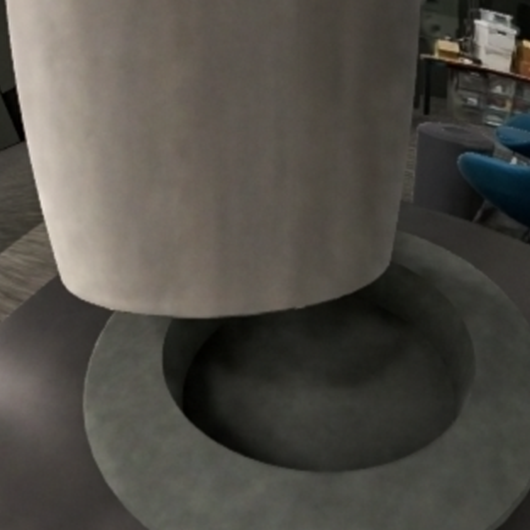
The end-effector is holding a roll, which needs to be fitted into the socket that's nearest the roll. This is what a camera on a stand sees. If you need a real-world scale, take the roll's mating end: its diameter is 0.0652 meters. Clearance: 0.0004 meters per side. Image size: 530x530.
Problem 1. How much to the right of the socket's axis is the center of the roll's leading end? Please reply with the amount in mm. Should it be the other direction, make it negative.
-16.8

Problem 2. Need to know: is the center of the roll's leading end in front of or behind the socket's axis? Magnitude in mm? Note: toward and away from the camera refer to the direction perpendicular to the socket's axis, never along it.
11.5 mm behind

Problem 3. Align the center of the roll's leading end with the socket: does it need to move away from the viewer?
No

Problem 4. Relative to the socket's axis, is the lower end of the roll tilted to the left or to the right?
Left

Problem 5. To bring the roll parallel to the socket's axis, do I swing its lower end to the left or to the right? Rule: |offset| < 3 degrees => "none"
Right

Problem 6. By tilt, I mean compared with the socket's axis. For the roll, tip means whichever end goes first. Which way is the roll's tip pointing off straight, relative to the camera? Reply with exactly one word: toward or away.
toward

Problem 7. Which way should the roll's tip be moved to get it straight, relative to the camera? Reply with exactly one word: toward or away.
away

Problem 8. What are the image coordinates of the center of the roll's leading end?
[223, 236]

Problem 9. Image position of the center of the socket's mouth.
[318, 328]

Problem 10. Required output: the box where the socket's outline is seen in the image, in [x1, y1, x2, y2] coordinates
[162, 247, 474, 471]

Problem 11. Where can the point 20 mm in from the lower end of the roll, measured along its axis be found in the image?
[217, 139]

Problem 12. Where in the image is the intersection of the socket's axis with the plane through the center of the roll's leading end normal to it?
[316, 256]

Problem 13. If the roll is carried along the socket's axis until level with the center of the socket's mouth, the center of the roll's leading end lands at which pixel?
[237, 302]

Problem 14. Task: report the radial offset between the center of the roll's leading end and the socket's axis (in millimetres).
20.4
